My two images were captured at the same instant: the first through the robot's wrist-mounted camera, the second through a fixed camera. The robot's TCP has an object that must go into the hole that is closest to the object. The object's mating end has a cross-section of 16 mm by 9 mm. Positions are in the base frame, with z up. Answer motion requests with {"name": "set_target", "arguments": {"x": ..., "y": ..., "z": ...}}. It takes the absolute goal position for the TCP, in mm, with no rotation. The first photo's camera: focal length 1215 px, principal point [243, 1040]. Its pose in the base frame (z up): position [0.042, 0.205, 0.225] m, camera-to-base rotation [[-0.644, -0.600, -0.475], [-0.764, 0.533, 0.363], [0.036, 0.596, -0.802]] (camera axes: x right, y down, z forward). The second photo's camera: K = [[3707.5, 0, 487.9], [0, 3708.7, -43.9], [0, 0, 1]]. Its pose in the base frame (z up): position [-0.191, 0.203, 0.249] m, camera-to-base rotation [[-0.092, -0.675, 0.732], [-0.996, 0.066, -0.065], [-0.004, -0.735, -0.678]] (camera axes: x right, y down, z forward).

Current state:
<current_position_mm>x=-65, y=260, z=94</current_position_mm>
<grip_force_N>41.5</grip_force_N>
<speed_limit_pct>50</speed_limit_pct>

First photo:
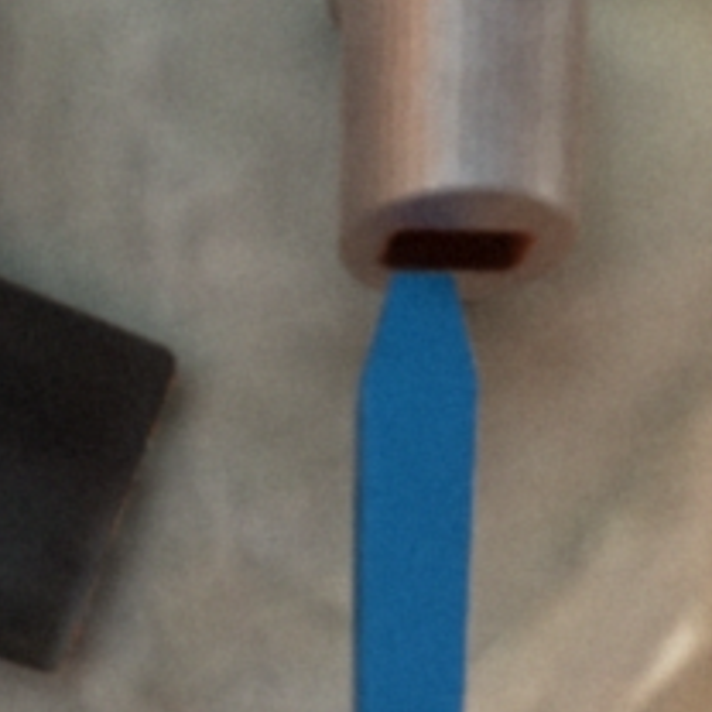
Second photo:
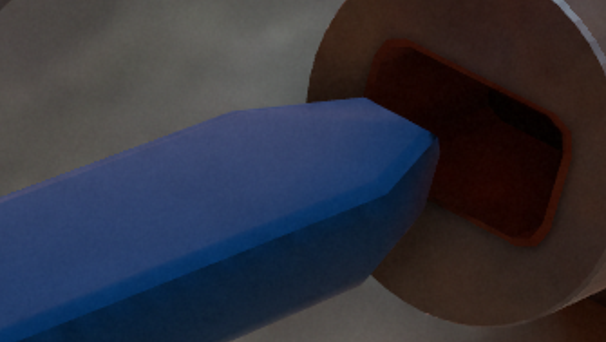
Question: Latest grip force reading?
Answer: 41.5 N
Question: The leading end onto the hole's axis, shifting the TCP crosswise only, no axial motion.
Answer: {"name": "set_target", "arguments": {"x": -67, "y": 256, "z": 97}}
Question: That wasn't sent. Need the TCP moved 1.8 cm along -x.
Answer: {"name": "set_target", "arguments": {"x": -83, "y": 260, "z": 94}}
